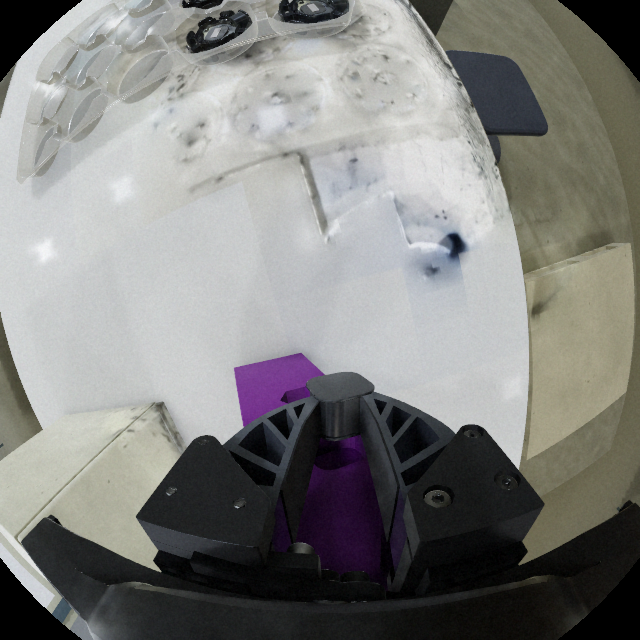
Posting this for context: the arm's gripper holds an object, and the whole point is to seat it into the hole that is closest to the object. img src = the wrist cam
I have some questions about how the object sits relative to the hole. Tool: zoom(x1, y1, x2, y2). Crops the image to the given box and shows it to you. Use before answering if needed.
zoom(270, 370, 400, 500)
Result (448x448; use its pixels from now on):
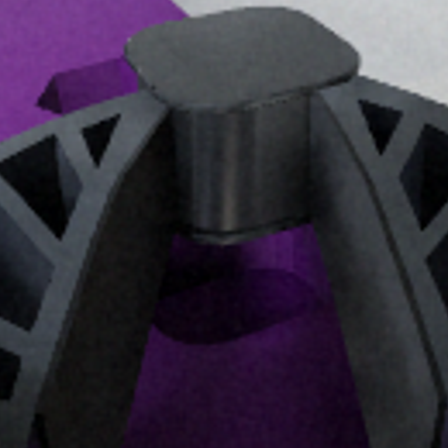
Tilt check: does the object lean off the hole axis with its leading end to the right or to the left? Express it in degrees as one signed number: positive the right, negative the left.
-4
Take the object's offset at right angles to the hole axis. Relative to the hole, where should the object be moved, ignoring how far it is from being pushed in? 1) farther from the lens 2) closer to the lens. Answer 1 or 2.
2
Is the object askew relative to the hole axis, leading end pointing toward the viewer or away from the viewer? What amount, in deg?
Toward, 1 degree
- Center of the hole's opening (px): [231, 269]
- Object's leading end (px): [244, 187]
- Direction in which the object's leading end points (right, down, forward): [0.06, 0.98, 0.19]
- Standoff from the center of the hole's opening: 12.2 mm
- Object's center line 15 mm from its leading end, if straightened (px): [232, 92]
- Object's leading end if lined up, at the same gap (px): [222, 200]
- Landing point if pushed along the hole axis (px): [252, 256]
